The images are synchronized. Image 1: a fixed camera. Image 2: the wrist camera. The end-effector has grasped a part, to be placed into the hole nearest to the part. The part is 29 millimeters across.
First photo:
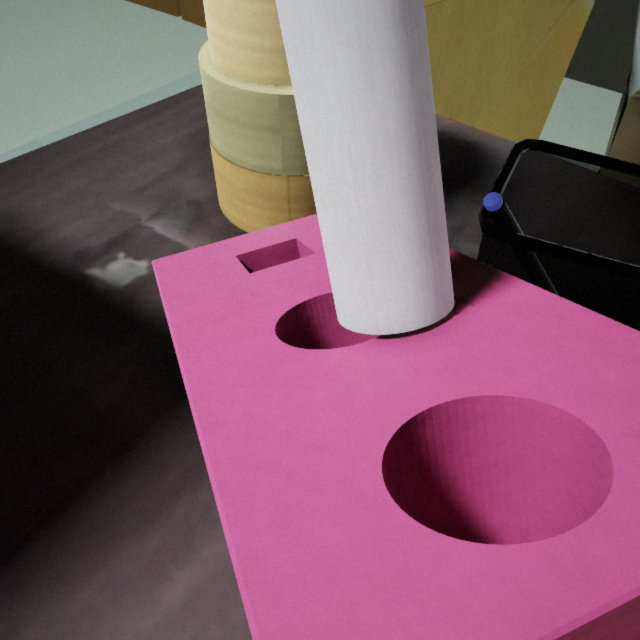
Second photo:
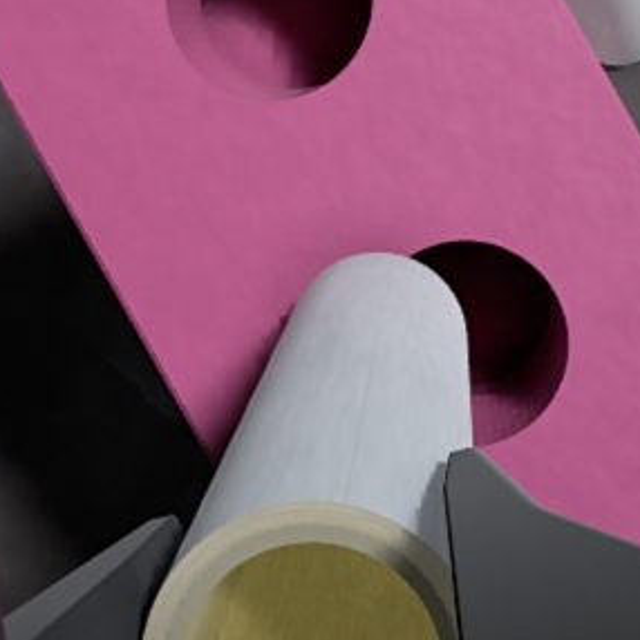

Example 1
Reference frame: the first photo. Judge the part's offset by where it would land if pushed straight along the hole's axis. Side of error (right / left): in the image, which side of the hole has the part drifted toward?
Right
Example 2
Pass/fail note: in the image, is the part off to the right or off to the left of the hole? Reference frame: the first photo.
Off to the right
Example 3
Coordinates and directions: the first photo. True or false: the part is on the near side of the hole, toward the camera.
True
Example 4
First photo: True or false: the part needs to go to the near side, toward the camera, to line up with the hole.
False
